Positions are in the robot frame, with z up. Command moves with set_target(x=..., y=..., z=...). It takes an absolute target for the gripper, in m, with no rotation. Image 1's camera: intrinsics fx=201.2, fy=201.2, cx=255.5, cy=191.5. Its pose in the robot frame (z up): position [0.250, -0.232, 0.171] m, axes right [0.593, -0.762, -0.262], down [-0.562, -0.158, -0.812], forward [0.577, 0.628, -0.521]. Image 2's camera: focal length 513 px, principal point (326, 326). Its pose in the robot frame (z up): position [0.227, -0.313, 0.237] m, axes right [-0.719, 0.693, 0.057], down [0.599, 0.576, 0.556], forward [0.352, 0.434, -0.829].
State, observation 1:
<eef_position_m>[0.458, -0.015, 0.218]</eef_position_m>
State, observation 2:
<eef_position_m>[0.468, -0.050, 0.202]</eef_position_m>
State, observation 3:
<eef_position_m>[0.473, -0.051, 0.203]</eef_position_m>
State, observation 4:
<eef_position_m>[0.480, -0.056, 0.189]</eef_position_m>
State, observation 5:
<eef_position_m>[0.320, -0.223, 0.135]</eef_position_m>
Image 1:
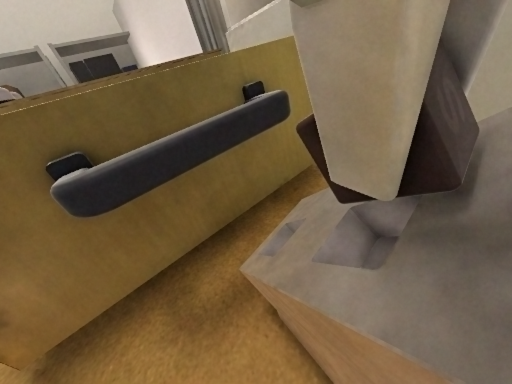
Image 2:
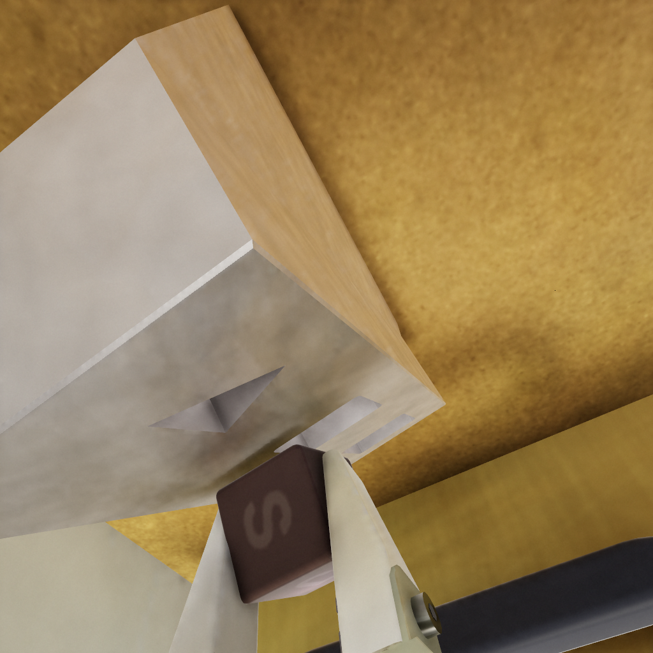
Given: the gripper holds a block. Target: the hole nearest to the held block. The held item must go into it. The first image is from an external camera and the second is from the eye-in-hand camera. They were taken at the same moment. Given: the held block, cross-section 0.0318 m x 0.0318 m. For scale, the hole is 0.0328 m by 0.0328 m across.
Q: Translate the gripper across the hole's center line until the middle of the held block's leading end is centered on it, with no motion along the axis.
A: set_target(x=0.307, y=-0.210, z=0.124)

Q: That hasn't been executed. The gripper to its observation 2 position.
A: set_target(x=0.468, y=-0.050, z=0.202)
